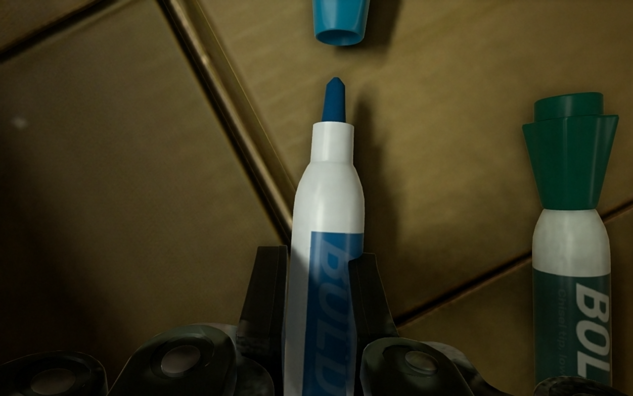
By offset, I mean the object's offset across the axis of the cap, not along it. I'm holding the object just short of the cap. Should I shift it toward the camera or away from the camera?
I should shift it away from the camera.

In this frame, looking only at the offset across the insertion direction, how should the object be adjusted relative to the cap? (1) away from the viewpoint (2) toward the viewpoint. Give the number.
1

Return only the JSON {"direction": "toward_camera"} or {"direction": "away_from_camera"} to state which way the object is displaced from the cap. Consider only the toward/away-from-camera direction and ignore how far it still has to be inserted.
{"direction": "toward_camera"}

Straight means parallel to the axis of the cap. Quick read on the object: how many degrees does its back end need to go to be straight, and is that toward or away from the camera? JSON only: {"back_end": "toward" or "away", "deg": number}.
{"back_end": "away", "deg": 6}

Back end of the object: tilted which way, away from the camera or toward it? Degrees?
Toward the camera, 6°

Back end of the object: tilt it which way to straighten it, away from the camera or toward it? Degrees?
Away from the camera, 6°
